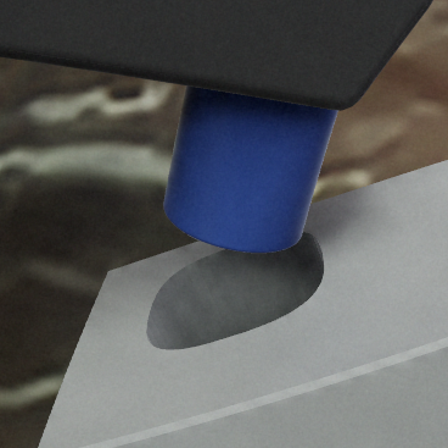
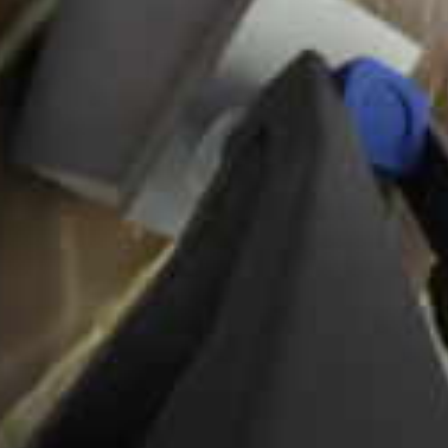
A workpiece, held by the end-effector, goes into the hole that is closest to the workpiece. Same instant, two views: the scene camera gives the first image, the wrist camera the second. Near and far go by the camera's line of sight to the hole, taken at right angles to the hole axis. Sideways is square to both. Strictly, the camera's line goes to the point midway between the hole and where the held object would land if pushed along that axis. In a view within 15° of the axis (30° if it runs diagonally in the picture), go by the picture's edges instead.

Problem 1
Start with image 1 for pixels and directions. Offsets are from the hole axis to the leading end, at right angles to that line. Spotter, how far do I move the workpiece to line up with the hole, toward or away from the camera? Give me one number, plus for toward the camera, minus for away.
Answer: +0.7 mm
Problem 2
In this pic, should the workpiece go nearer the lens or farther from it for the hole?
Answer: Nearer
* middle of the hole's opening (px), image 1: (234, 285)
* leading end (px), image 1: (232, 219)
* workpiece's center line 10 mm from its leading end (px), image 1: (252, 134)
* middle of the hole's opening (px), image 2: (248, 161)
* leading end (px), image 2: (257, 160)
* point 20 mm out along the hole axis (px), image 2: (273, 200)
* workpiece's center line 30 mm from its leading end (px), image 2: (348, 127)
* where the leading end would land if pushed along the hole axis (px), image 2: (249, 148)
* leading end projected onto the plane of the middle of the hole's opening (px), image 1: (255, 273)
